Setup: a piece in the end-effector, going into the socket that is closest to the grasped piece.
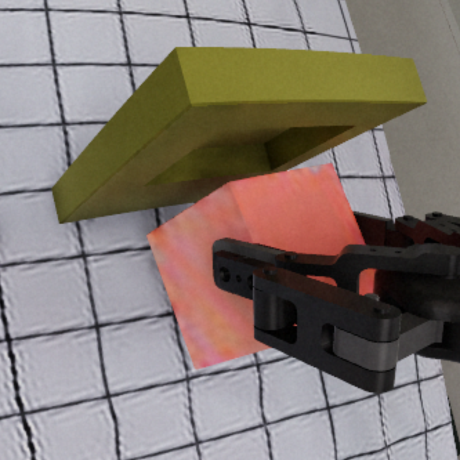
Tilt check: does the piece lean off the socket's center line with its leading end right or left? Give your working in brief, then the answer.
Leading end at (240, 197)
20 mm back along its center line: (255, 235)
If it were straight, that would be at (250, 236)
The difference has a component of 5.1 px right
At about 2.07 px/mm, that's 5.1 / 2.07 = 2.5 mm
Its rear end leans asin(2.5 / 20) = 7° that way, so its leading end points left
Answer: left

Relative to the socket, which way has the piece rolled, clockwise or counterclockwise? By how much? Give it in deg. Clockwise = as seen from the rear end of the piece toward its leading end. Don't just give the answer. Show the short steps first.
Across its leading end, its midline runs from (182, 209) to (289, 187)
Matched to the socket, that would run from (177, 213) to (295, 183)
So it's rolled about 8° clockwise
Answer: clockwise, 8 degrees

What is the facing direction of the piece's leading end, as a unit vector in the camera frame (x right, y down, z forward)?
[-0.35, -0.94, -0.02]

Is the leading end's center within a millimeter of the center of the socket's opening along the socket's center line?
no

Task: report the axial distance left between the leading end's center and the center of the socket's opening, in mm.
13.3 mm

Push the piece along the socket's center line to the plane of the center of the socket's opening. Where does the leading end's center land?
(233, 171)
